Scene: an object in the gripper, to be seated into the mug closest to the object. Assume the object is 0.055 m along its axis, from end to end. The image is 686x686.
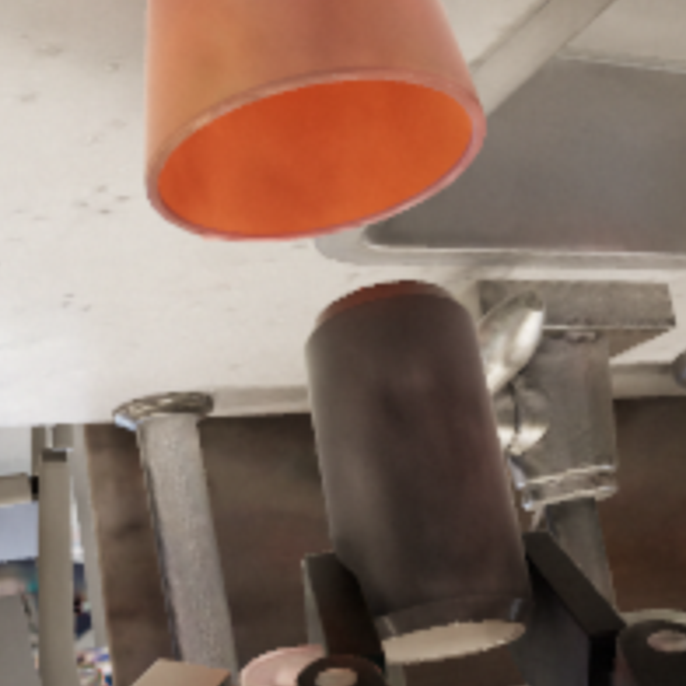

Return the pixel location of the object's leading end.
[383, 320]
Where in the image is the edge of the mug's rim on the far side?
[328, 232]
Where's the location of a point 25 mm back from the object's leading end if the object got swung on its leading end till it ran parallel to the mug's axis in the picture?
[410, 468]
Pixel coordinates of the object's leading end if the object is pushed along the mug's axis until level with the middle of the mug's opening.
[355, 164]
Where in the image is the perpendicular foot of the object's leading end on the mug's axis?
[342, 326]
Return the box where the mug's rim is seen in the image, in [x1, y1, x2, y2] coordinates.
[158, 82, 472, 239]
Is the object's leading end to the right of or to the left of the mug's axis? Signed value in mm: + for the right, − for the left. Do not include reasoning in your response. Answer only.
+7
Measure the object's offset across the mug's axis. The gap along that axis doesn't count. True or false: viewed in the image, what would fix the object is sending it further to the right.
False
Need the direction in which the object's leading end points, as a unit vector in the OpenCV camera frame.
[-0.13, -0.94, 0.32]
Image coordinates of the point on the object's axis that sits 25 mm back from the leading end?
[410, 459]
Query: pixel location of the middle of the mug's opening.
[315, 171]
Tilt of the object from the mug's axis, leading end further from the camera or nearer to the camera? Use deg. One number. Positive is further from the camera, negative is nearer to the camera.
+11
